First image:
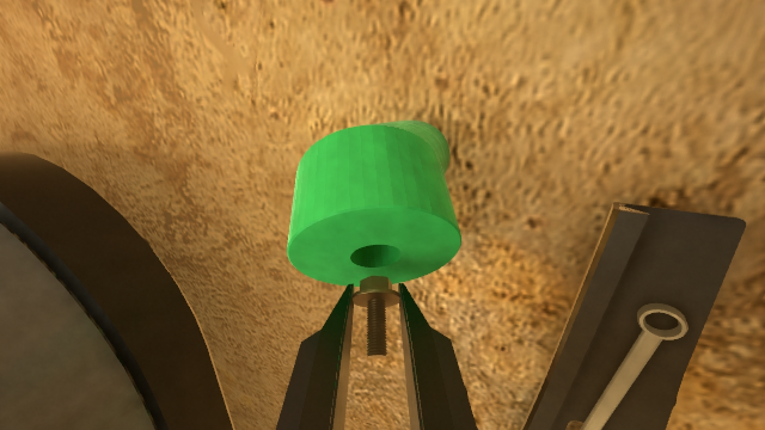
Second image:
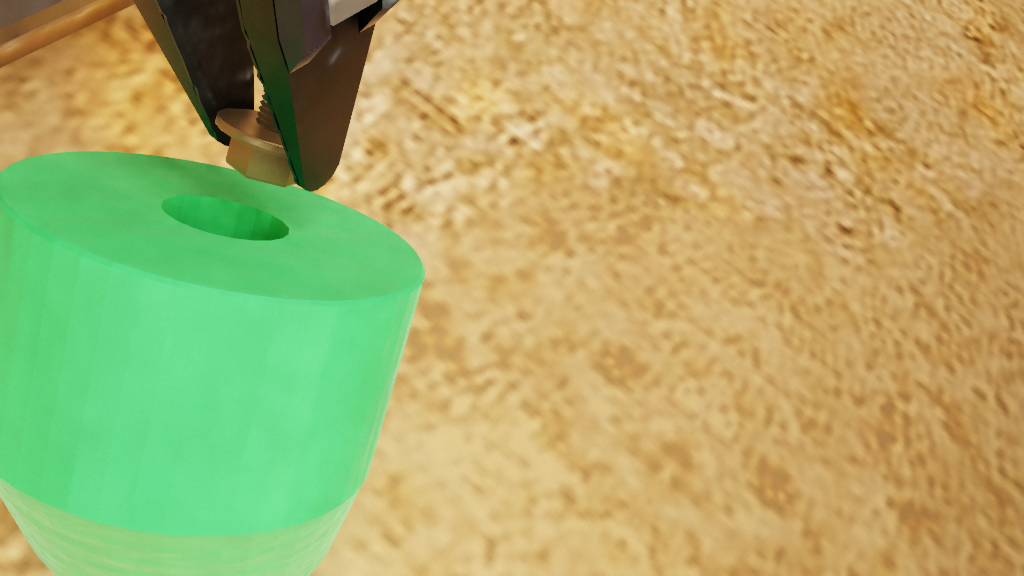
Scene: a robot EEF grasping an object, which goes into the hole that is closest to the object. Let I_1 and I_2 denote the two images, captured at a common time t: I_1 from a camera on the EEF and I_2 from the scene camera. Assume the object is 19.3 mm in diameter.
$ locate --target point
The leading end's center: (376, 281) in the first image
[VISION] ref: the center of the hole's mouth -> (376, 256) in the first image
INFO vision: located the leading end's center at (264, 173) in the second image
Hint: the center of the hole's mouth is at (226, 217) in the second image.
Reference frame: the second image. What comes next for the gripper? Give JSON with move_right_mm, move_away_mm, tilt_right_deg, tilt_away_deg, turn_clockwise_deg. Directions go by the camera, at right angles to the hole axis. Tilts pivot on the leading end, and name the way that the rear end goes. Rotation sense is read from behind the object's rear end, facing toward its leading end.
{"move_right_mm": -4.5, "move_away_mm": -4.2, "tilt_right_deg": -2, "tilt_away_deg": 3, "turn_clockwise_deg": 0}
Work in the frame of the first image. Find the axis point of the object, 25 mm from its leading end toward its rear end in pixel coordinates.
(376, 348)
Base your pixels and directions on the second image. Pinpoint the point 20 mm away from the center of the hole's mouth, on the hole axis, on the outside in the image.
(252, 100)
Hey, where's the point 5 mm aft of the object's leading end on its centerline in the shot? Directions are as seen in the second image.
(272, 145)
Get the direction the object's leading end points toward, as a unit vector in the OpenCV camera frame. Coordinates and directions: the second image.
[-0.33, 0.89, 0.32]
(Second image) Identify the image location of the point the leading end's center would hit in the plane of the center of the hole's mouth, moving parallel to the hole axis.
(255, 216)
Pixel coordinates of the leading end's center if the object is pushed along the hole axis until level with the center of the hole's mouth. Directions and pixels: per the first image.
(374, 263)
